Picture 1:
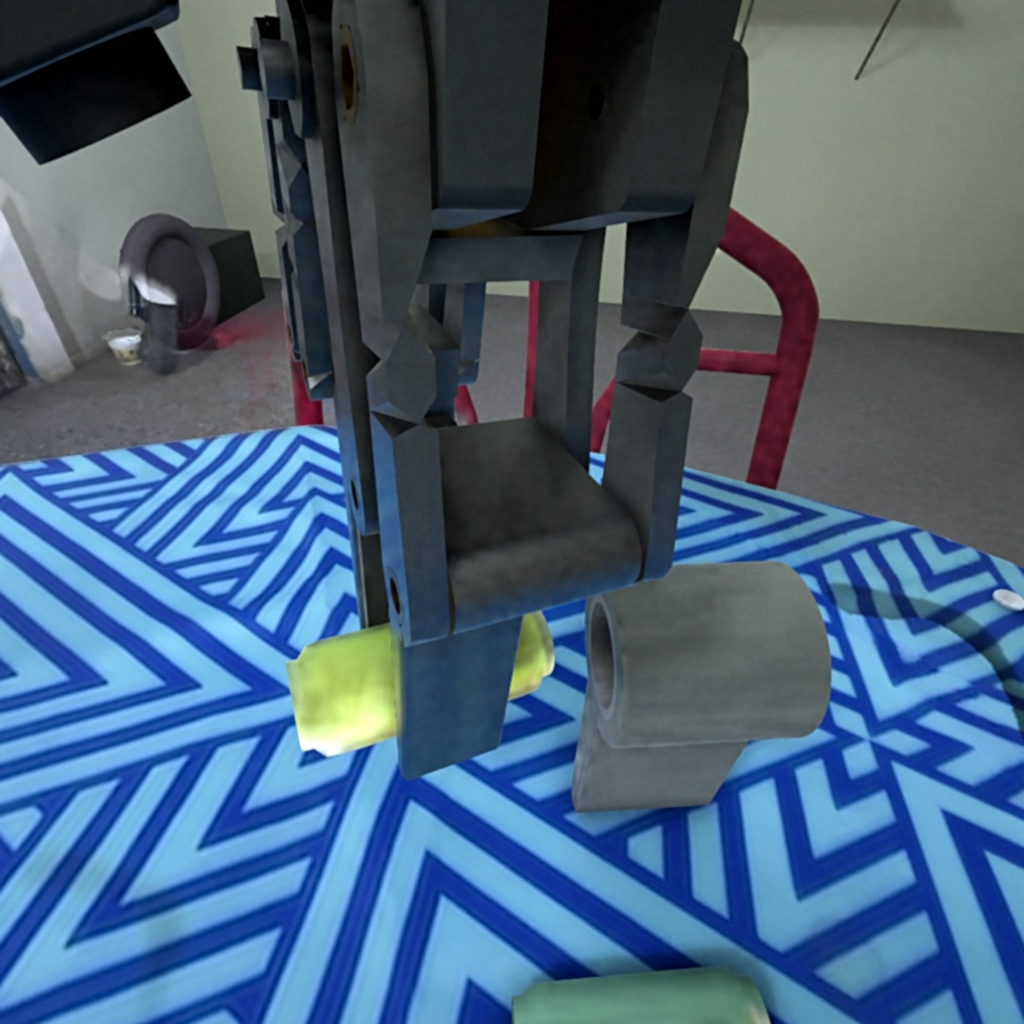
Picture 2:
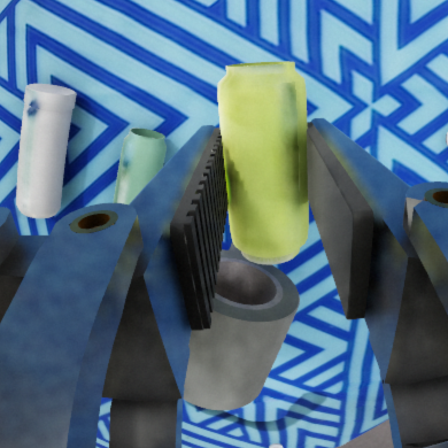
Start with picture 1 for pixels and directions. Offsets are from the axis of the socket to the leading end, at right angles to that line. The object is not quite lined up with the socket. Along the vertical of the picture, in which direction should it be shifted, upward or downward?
Downward
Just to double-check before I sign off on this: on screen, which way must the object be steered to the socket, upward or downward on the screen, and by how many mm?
Downward, 5 mm
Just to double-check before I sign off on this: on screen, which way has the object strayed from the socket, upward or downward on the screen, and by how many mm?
Upward, 5 mm
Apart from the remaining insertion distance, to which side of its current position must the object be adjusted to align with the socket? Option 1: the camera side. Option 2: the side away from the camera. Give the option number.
1
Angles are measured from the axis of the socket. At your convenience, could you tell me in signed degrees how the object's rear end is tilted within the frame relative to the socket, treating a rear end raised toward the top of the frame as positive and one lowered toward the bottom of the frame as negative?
-12°
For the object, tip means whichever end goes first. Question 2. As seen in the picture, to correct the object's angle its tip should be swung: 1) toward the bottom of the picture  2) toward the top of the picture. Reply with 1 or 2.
1
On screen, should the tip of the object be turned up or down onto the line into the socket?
down
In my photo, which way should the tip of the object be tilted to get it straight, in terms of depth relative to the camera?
Toward the camera
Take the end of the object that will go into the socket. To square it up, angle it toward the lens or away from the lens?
Toward the lens
